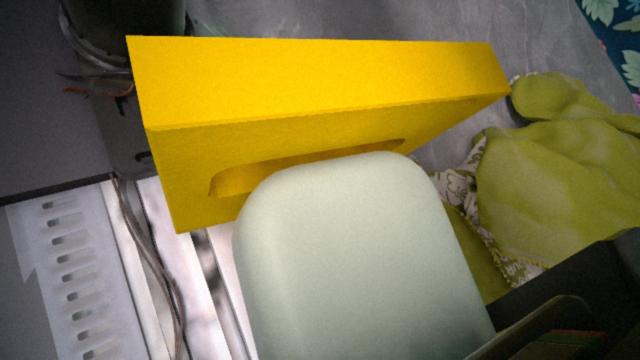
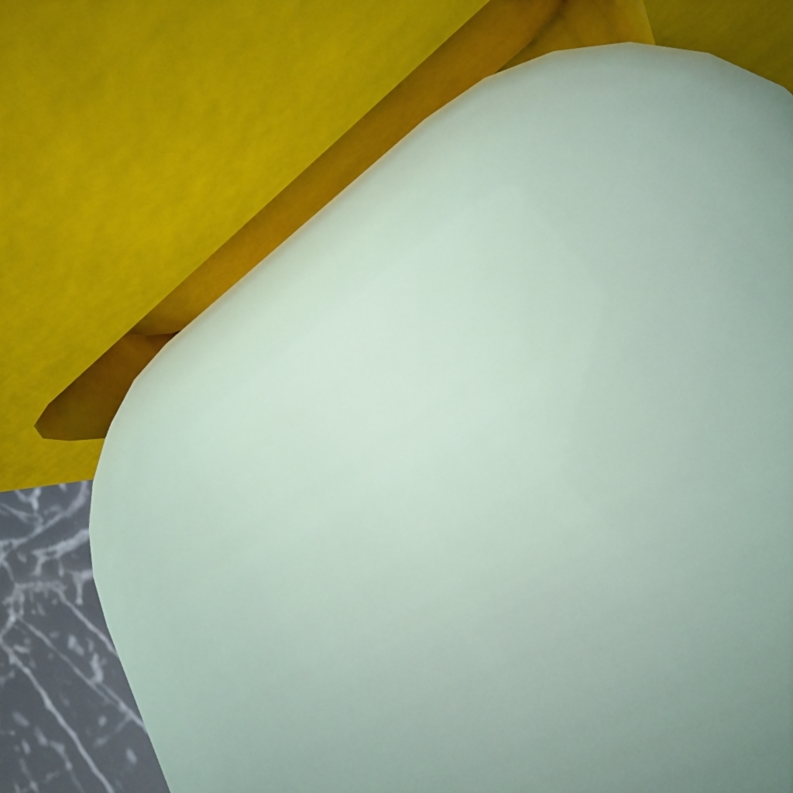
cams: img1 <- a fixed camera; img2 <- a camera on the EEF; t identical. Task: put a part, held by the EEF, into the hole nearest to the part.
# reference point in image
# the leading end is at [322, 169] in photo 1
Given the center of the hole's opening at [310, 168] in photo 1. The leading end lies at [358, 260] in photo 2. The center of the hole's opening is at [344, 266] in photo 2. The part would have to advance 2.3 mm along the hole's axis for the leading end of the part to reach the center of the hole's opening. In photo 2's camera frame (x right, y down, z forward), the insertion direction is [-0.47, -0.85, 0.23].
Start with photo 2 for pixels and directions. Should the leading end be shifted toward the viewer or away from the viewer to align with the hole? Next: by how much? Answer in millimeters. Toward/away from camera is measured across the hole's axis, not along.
Away, 4 mm

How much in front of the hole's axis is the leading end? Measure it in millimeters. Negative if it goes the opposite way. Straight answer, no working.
4

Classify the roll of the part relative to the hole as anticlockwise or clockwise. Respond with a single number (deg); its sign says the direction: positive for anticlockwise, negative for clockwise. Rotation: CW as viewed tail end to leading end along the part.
0

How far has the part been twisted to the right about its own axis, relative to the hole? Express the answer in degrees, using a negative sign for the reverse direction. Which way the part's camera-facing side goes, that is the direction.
0

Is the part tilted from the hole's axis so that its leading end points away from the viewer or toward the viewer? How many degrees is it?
Away, 1°

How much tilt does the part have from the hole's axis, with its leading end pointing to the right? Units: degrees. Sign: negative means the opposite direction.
1
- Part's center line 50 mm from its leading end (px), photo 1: [361, 287]
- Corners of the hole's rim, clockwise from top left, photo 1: [213, 169], [414, 135], [365, 167], [206, 200]
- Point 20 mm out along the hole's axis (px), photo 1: [324, 212]
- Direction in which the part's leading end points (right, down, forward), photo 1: [-0.30, -0.93, 0.21]
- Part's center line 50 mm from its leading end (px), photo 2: [581, 664]
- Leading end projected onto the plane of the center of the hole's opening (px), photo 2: [349, 245]
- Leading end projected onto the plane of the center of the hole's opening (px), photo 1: [320, 164]

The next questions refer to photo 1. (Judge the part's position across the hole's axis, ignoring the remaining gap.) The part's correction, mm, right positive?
-4 mm

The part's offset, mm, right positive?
4 mm
